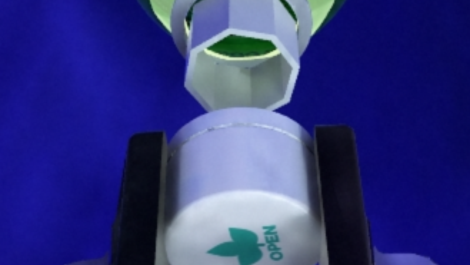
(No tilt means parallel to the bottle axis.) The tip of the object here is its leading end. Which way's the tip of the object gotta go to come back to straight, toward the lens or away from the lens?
Away
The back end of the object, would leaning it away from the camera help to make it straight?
No
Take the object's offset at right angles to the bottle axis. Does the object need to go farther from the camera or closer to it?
Closer to the camera, by 4.4 mm.
